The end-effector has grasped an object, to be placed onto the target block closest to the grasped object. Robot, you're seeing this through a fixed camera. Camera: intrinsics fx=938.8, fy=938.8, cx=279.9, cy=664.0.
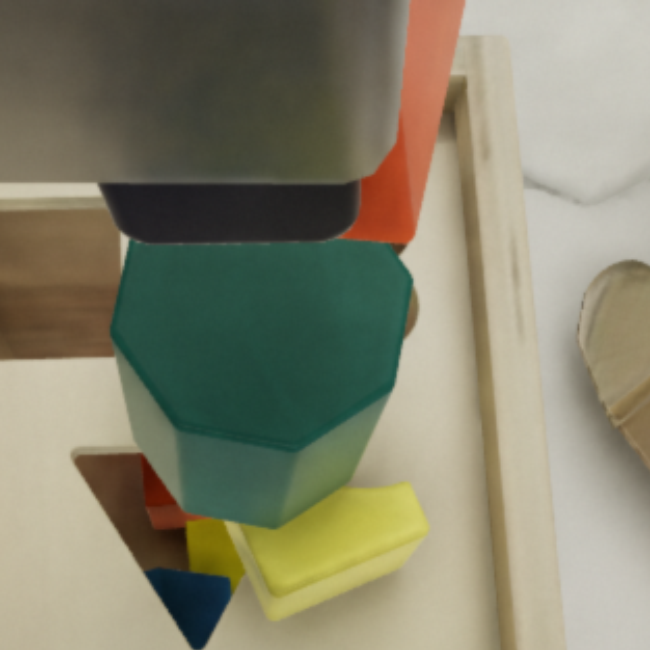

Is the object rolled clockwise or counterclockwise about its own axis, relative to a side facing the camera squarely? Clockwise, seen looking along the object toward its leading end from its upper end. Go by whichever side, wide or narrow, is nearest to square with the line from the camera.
clockwise

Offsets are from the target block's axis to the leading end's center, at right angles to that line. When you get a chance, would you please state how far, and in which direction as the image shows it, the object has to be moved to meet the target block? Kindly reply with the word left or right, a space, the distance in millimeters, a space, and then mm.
left 2.5 mm

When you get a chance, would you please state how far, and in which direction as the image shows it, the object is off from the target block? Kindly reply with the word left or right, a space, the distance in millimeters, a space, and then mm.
right 2.5 mm

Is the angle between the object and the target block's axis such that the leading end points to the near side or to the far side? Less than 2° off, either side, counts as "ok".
ok

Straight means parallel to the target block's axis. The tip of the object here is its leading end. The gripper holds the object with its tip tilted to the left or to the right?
The tip is tilted to the right.

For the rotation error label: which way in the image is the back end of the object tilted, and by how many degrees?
Left, 14°

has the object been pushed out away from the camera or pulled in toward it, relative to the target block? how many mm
pushed out away from the camera, 5.9 mm

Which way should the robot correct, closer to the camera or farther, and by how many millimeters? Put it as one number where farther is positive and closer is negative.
-5.9 mm

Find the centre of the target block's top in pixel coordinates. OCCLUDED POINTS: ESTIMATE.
[262, 301]

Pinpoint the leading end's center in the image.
[295, 105]

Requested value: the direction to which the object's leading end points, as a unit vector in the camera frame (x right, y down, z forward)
[0.20, 0.14, 0.97]

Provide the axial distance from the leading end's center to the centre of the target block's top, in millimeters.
29.1 mm

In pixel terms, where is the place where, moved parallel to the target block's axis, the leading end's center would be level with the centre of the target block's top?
[283, 260]

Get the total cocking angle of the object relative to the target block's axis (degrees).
14°
